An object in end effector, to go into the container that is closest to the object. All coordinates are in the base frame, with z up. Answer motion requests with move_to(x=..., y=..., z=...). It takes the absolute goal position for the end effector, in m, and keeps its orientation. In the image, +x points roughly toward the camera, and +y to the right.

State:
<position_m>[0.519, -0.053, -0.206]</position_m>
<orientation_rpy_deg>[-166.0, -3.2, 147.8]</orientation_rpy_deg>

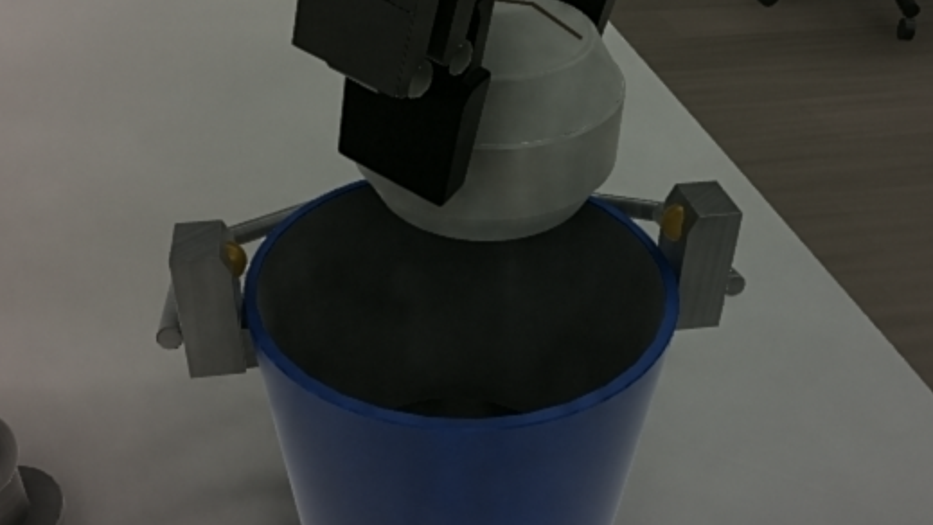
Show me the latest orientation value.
[-166.0, -3.2, 147.8]

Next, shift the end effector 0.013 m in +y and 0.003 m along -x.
move_to(x=0.516, y=-0.040, z=-0.206)
